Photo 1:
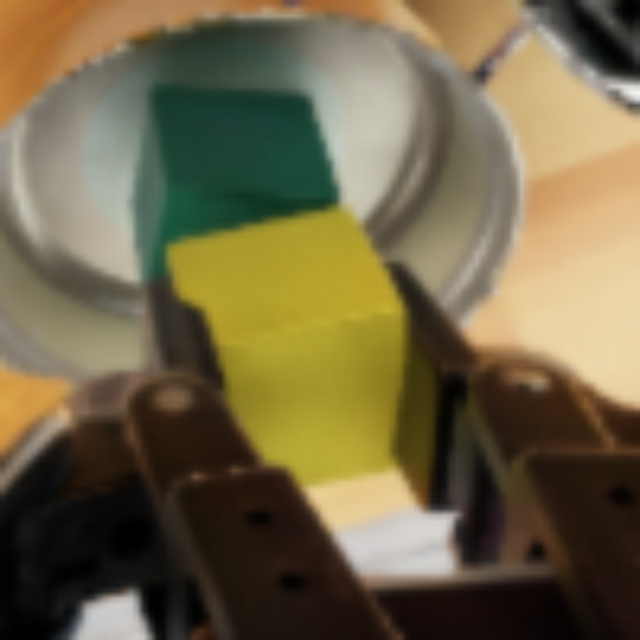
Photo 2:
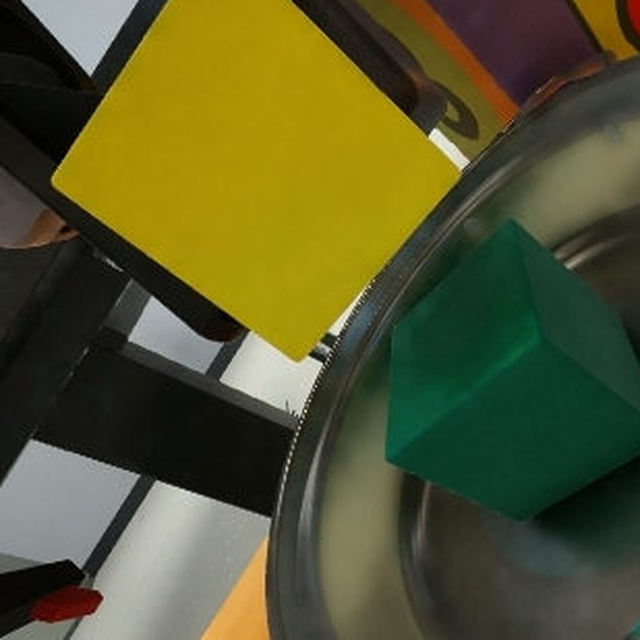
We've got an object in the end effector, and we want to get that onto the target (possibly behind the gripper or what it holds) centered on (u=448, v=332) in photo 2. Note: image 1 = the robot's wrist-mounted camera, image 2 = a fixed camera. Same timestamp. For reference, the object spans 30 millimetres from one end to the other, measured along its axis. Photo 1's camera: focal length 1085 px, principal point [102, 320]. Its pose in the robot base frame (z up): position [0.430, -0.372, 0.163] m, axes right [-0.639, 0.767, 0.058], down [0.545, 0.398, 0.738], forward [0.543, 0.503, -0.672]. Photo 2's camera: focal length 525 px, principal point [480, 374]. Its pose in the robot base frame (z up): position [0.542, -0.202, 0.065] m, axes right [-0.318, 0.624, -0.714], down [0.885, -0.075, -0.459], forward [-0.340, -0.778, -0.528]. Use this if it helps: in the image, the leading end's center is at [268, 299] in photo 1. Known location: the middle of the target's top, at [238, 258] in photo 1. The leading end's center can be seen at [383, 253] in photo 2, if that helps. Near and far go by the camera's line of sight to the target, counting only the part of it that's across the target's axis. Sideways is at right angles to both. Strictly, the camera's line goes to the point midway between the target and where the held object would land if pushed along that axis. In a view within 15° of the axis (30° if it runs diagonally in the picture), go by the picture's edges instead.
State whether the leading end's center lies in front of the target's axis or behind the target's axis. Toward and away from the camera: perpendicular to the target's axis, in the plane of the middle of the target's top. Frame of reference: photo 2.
Behind

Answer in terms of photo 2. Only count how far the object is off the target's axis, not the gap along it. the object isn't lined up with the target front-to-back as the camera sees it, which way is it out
back, away from the camera

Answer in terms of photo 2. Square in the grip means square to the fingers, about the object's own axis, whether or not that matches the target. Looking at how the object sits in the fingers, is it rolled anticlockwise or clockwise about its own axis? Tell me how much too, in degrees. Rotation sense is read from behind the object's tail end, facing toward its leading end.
Anticlockwise, 10.5°

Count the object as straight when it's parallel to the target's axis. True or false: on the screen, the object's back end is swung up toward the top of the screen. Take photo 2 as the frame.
True

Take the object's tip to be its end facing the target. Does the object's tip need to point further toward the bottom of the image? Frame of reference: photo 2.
No

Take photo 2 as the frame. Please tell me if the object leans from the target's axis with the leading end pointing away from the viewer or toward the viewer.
Toward

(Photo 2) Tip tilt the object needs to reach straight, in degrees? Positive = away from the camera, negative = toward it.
+12.5°

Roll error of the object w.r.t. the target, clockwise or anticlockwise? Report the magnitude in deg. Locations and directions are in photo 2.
Anticlockwise, 17.5°

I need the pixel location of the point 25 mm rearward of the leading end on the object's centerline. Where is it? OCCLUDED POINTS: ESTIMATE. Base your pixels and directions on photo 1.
[301, 393]

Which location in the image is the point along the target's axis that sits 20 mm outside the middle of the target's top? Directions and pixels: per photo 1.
[256, 345]

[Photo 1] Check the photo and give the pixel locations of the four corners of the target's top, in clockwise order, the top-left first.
[165, 189], [345, 197], [301, 319], [141, 314]

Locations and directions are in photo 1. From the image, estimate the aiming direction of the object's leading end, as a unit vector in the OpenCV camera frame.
[-0.07, -0.56, 0.83]

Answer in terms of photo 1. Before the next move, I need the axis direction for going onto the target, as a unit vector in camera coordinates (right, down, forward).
[-0.06, -0.74, 0.67]

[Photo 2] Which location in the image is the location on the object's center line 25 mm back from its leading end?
[221, 113]

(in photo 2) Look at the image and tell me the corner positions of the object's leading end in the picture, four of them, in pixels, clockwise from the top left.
[448, 169], [464, 172], [297, 367], [332, 305]

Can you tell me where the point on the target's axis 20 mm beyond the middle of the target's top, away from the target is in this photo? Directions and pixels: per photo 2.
[330, 253]

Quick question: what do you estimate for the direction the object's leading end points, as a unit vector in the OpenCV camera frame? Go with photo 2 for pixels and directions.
[0.72, 0.60, 0.34]

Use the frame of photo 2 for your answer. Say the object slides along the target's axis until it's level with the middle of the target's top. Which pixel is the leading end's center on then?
[457, 306]

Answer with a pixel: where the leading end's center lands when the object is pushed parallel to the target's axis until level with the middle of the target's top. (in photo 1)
[255, 241]

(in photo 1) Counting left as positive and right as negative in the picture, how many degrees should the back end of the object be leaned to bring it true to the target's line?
3.8°

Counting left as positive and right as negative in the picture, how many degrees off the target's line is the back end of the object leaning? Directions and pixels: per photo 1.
-3.8°
